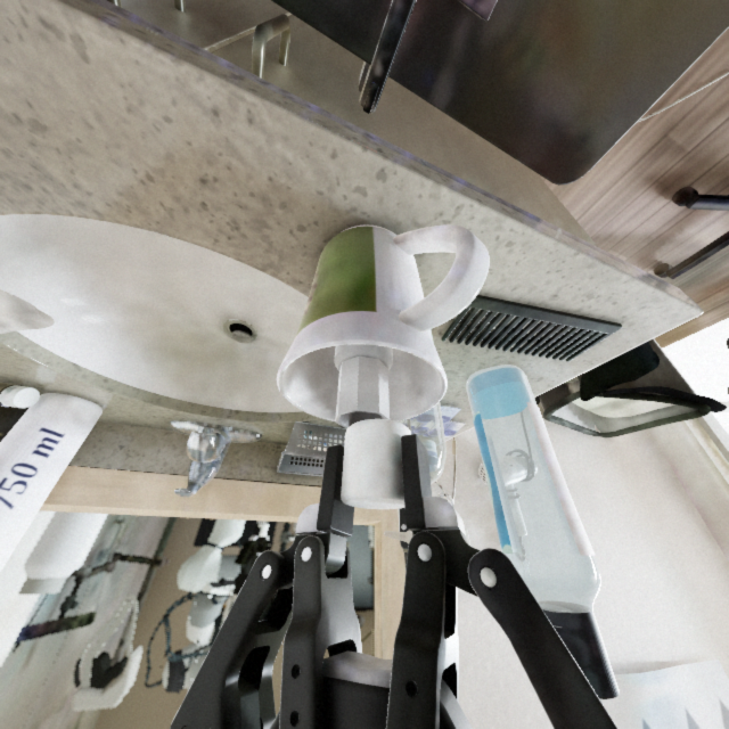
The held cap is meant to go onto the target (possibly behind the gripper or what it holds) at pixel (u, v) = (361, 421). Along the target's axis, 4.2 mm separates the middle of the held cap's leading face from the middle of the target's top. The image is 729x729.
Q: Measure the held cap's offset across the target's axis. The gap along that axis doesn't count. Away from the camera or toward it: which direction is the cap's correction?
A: Toward the camera.

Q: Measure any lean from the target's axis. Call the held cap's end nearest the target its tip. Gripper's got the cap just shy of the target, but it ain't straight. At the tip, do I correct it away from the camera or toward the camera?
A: Toward

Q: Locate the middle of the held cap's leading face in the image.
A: (378, 431)

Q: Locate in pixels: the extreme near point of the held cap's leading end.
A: (379, 417)

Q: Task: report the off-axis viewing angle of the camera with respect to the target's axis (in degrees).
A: 68 degrees

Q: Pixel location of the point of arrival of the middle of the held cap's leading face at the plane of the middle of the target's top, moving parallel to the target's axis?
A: (378, 424)
